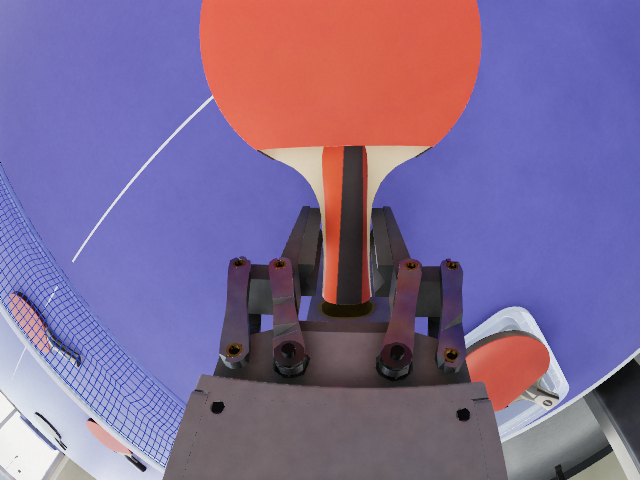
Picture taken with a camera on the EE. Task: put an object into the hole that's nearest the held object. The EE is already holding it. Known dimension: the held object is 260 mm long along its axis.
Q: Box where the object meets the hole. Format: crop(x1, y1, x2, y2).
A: crop(260, 120, 510, 370)
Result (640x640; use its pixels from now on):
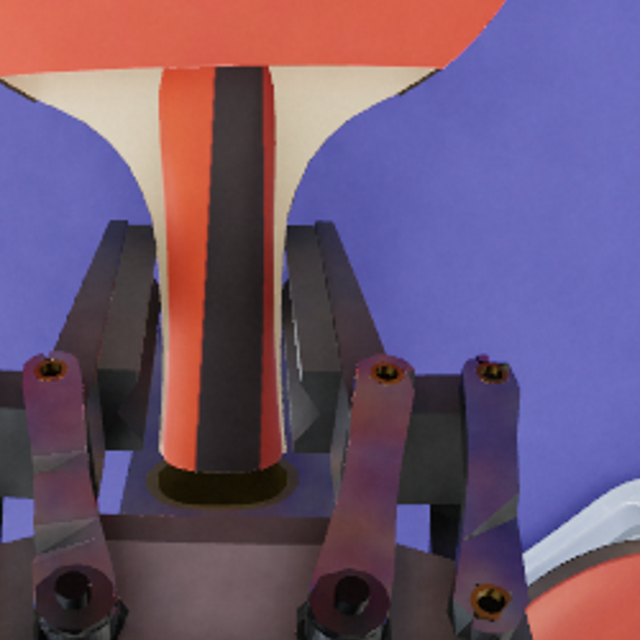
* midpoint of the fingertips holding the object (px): (221, 264)
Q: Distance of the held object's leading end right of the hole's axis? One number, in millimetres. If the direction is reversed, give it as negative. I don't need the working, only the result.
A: 0.3
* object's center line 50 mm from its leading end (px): (221, 282)
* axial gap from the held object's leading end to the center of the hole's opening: 10.3 mm
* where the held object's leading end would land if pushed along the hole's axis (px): (223, 478)
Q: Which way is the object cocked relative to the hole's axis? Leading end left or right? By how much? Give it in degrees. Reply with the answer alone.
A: left, 1°
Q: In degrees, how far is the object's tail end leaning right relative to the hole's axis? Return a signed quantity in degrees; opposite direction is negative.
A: 1
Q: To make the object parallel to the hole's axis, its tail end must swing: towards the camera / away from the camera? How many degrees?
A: away, 6°
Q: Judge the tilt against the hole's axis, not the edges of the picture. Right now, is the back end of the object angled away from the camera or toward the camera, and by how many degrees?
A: Toward the camera, 6 degrees
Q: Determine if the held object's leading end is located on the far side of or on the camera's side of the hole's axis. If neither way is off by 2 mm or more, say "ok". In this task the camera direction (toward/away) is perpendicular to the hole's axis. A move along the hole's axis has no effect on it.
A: ok
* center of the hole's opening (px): (222, 478)
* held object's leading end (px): (222, 447)
